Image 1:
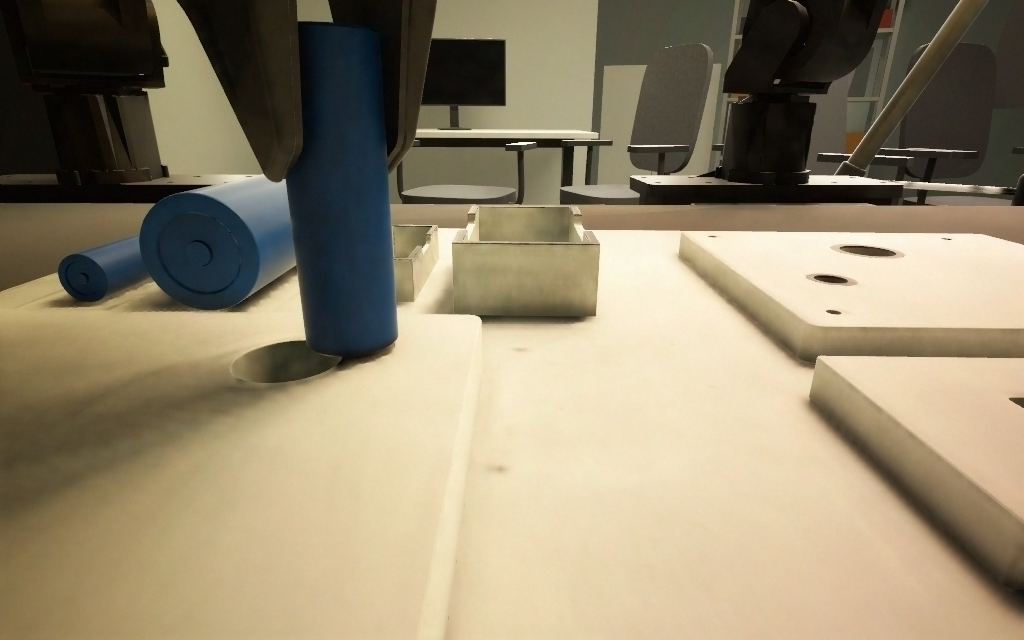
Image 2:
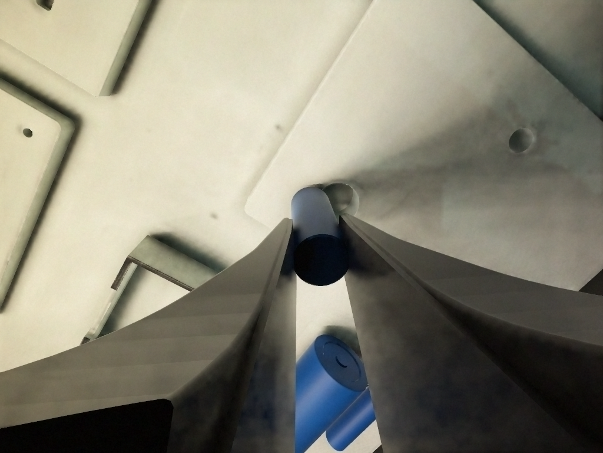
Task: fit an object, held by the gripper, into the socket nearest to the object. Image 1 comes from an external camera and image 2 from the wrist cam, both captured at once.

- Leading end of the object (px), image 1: [353, 340]
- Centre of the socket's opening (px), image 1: [288, 359]
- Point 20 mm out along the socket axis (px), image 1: [272, 240]
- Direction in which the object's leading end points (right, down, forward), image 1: [-0.01, 0.93, 0.36]
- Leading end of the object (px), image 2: [310, 205]
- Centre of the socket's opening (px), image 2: [337, 203]
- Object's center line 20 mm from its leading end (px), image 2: [313, 223]
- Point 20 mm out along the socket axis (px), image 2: [345, 222]
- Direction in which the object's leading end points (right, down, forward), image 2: [-0.04, -0.36, 0.93]
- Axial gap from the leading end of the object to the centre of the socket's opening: 1.0 mm
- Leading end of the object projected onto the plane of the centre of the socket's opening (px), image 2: [310, 204]
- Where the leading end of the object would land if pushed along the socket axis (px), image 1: [353, 345]
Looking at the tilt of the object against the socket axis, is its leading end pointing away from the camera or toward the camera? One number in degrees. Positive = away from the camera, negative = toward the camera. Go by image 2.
1
